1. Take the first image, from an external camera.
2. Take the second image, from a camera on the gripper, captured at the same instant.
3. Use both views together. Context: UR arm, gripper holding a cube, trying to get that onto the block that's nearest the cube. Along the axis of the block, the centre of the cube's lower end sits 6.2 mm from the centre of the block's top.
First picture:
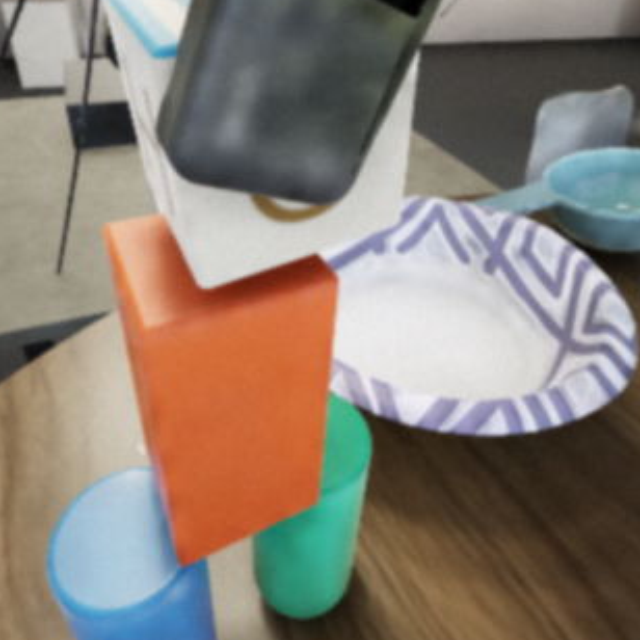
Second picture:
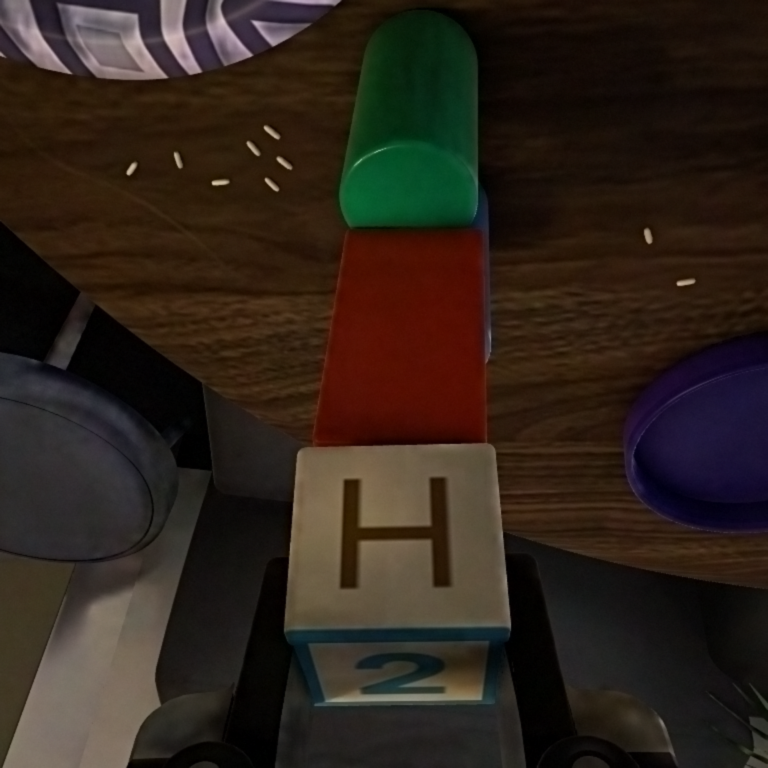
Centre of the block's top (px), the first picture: [214, 247]
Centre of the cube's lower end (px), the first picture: [266, 203]
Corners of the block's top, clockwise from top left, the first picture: [99, 221], [265, 190], [344, 276], [137, 335]
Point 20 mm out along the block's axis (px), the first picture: [206, 125]
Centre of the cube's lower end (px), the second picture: [398, 492]
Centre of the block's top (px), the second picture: [401, 493]
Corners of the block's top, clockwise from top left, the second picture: [310, 438], [488, 442], [482, 542], [327, 537]
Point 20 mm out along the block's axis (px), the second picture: [394, 593]
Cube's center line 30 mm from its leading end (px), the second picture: [400, 670]
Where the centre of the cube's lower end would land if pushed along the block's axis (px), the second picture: [400, 463]
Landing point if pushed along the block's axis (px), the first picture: [266, 236]

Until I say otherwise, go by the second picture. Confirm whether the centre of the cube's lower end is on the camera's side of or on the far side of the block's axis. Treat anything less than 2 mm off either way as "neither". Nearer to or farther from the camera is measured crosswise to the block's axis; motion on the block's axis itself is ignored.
Camera's side

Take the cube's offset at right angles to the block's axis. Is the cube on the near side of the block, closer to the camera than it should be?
Yes

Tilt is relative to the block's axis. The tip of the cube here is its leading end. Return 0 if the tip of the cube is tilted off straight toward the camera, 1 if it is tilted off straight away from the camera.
0

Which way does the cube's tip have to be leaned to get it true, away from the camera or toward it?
Away

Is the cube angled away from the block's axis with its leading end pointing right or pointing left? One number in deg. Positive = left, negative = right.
4

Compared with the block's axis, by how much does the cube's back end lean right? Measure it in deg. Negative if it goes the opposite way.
4
